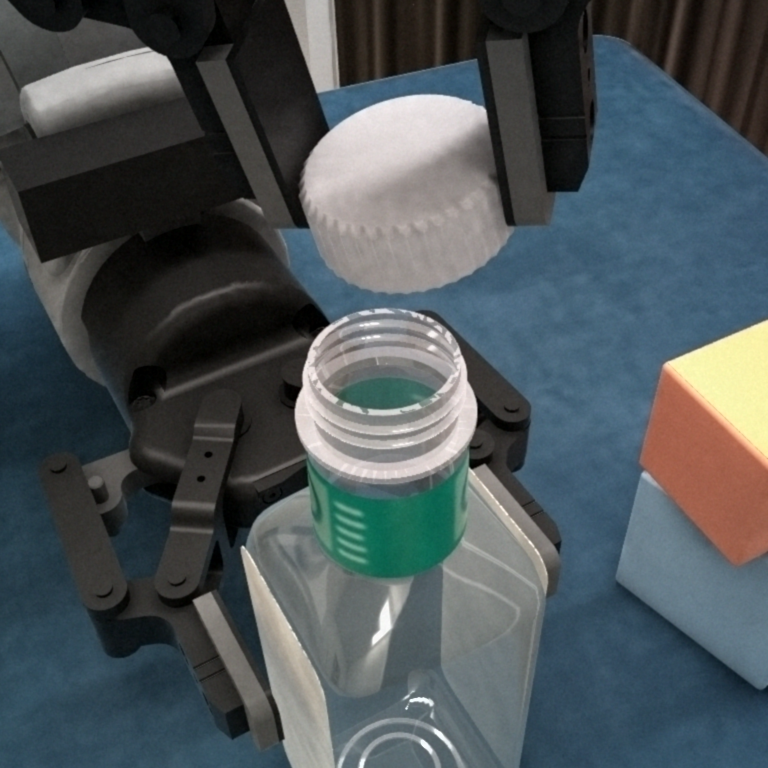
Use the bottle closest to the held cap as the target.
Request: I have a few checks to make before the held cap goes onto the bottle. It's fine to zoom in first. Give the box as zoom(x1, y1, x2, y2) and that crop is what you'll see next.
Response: zoom(170, 90, 590, 510)
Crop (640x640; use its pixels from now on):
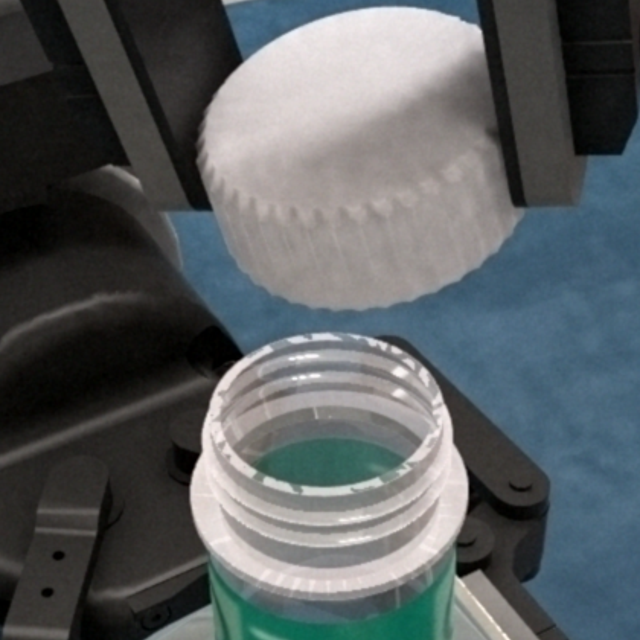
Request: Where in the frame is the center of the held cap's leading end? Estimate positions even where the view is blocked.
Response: [377, 196]
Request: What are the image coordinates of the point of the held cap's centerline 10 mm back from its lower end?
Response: [358, 130]
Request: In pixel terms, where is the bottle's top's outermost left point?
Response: [208, 412]
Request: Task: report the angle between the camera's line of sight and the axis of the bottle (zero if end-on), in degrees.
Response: 46
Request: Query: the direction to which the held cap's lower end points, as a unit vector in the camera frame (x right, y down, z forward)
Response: [0.23, 0.61, 0.76]
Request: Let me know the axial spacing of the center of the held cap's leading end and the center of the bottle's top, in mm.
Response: 30
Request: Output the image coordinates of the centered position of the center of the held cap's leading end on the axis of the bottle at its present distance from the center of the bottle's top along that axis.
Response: [319, 220]
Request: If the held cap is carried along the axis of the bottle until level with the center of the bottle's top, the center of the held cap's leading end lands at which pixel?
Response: [377, 385]
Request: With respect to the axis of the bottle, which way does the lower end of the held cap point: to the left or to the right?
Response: right
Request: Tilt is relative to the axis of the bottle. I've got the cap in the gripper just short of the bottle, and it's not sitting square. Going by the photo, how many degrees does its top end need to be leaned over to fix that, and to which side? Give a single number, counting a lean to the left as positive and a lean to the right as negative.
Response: -12°
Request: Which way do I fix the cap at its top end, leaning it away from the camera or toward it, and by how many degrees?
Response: Away from the camera, 6°
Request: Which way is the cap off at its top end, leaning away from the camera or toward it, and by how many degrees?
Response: Toward the camera, 6°
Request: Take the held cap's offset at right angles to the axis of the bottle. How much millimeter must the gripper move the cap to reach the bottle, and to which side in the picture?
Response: 7 mm to the left
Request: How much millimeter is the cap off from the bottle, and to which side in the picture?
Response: 7 mm to the right
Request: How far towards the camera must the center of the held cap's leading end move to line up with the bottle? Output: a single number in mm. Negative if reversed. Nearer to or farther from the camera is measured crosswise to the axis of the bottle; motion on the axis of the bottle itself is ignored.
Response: 4
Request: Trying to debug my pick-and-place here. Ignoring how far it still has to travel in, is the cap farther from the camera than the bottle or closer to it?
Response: Farther
